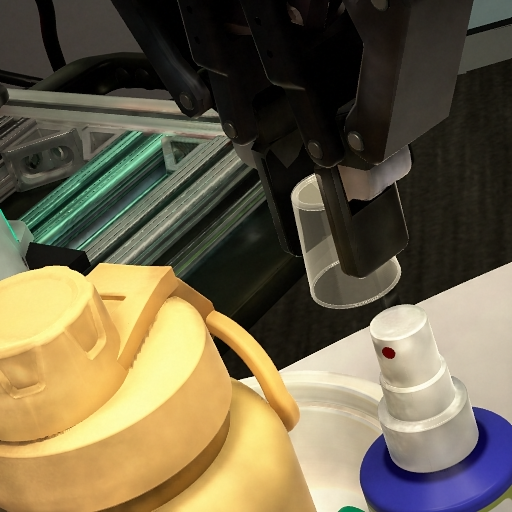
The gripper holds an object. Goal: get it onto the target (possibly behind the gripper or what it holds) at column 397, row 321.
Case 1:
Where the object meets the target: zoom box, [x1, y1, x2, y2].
[250, 200, 430, 380]
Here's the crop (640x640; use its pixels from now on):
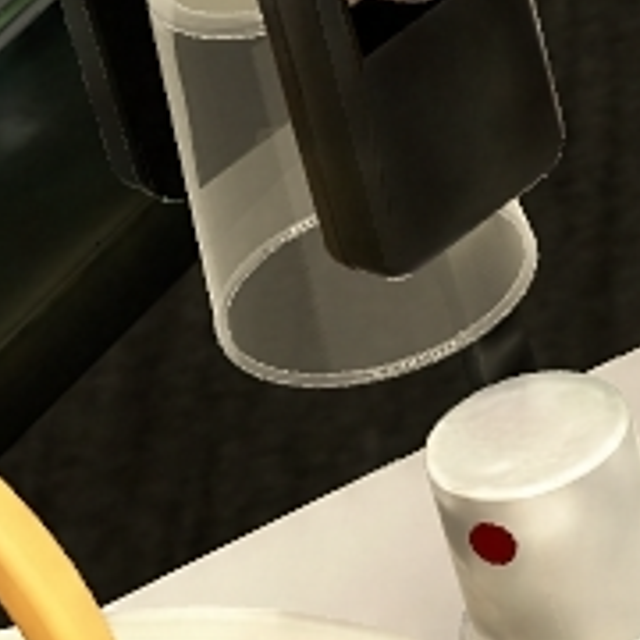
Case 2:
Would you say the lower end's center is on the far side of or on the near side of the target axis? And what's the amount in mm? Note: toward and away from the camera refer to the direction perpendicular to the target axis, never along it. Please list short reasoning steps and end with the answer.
Lower end at (376, 289), target at (525, 430)
Gap along the axis ≈ 12.2 mm
Pushed straight on, it lands at (414, 407)
Its miss has a component of 54.5 px to the far side
Scale that way ≈ 6.59 px/mm
Offset = 54.5 / 6.59 = 8.3 mm
Answer: 8.3 mm to the far side
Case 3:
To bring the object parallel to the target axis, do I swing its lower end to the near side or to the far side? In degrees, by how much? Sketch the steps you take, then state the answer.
Lower end at (376, 289)
10 mm back along its center line: (345, 190)
If it were straight, that would be at (345, 190)
The difference has a component of 0.1 px to the near side
At about 6.21 px/mm, that's 0.1 / 6.21 = 0.0 mm
Its top leans asin(0.0 / 10) = 0° that way
Answer: 0°
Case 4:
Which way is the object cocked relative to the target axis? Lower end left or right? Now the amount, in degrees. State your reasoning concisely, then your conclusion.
Lower end at (376, 289)
10 mm back along its center line: (345, 190)
If it were straight, that would be at (345, 190)
The difference has a component of 0.2 px left
At about 12.23 px/mm, that's 0.2 / 12.23 = 0.0 mm
Its top leans asin(0.0 / 10) = 0° that way
Answer: 0°
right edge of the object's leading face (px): (536, 239)
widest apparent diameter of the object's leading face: 333 px
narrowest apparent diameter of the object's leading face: 174 px
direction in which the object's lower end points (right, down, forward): [0.29, 0.82, 0.49]
